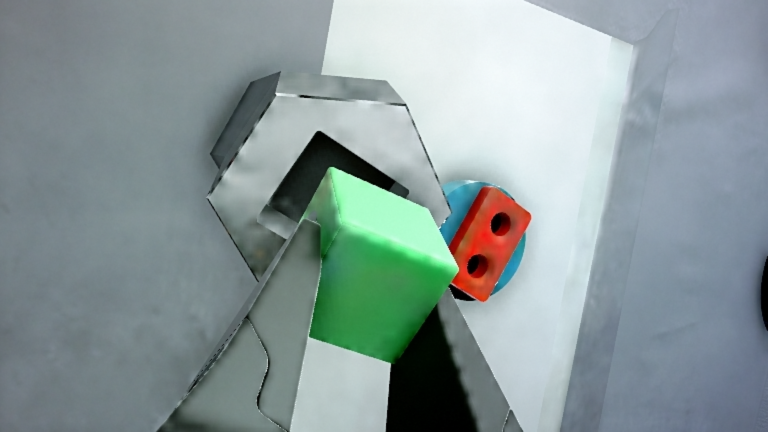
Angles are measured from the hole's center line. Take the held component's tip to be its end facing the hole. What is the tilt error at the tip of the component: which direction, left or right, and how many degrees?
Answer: Left, 2°
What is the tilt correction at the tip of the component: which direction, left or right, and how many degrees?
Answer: Right, 2°
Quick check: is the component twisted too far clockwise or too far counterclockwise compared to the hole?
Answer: counterclockwise
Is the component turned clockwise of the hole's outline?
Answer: No.
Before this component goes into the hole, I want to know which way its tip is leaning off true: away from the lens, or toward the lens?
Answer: Toward the lens
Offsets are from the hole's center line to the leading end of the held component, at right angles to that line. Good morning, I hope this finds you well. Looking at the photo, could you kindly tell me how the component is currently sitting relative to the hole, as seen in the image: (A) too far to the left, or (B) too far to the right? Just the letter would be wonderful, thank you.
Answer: B
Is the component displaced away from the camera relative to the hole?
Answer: Yes
